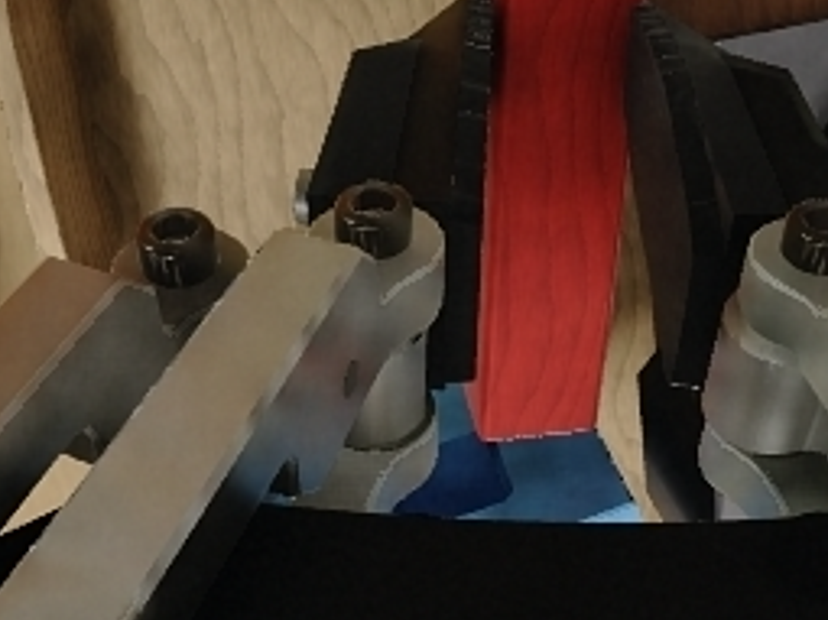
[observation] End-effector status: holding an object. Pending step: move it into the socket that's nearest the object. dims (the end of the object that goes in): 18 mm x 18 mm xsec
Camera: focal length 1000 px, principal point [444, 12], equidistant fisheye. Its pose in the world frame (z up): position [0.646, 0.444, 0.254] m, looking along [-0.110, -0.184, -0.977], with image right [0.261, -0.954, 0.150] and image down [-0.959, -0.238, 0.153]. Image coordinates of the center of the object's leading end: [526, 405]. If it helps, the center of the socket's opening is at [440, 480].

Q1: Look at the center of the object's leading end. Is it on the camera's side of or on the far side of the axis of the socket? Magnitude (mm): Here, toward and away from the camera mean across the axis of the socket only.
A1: camera's side, 4.6 mm

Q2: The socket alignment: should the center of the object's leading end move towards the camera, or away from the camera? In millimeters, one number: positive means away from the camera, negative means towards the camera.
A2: 4.6

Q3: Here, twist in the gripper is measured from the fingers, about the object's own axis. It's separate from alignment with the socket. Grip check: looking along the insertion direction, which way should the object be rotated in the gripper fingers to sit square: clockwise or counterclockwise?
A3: Clockwise

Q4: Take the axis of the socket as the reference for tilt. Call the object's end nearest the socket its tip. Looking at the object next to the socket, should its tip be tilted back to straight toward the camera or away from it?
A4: Its tip should be tilted back toward the camera.

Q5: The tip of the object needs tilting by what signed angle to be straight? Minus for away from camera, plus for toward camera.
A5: +8°

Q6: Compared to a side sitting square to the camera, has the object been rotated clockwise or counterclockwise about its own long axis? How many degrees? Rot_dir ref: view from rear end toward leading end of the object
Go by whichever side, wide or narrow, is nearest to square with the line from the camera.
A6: counterclockwise, 16 degrees

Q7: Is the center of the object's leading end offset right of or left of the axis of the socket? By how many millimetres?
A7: right, 16.8 mm

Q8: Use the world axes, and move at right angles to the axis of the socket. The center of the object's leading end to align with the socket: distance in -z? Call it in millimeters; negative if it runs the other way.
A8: 4.3

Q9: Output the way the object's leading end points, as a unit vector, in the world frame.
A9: [-0.96, -0.25, -0.12]

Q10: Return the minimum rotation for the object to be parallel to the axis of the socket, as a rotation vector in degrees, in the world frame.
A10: [-4, 6, 18]

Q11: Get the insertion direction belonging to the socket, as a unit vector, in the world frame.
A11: [-0.84, -0.54, 0.00]

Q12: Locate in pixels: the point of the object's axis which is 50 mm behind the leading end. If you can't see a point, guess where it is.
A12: [550, 103]

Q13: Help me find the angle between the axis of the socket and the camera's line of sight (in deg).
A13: 54 degrees

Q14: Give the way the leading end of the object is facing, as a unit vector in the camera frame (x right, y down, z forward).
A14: [-0.03, 0.96, 0.27]

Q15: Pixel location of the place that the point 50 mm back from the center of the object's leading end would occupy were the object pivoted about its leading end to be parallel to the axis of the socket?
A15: [425, 110]

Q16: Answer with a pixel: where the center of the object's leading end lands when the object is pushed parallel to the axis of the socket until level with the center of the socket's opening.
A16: [545, 460]
